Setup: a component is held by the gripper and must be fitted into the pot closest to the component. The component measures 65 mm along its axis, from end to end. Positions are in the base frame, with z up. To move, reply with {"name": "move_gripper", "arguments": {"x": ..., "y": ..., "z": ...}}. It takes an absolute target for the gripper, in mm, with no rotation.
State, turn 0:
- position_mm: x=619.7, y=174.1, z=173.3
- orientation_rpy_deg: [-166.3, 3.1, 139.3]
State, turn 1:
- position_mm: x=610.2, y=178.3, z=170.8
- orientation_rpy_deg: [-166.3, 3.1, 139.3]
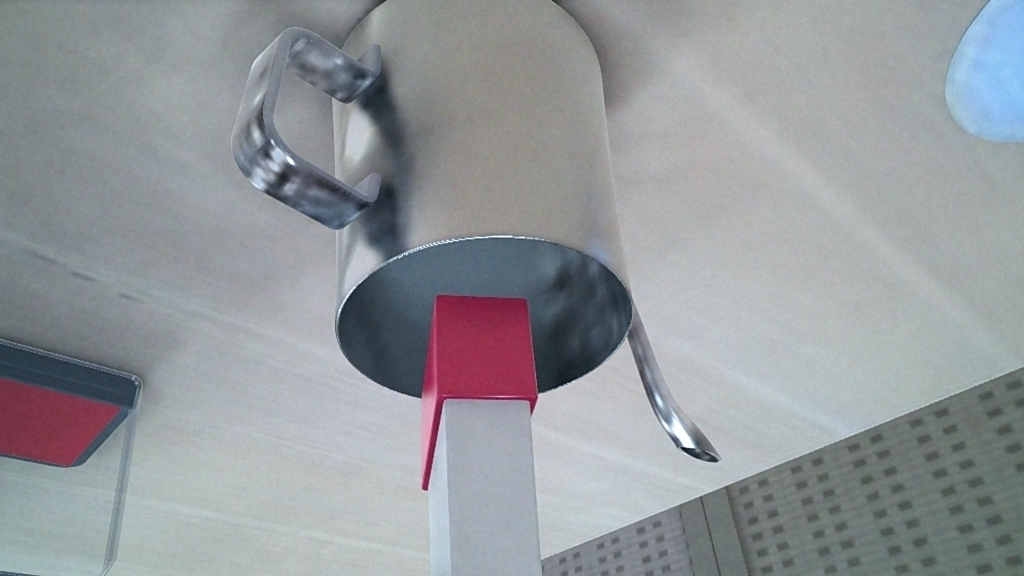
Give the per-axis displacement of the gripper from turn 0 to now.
x=-9.5, y=4.2, z=-2.5
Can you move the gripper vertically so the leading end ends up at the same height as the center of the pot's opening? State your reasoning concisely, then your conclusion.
Now at x=610.2, y=178.3, z=170.8
Move by x=0.0, y=0.0, z=-5.4
x: 610.2 + 0.0 = 610.2
y: 178.3 + 0.0 = 178.3
z: 170.8 - 5.4 = 165.4
Answer: {"name": "move_gripper", "arguments": {"x": 610.2, "y": 178.3, "z": 165.4}}
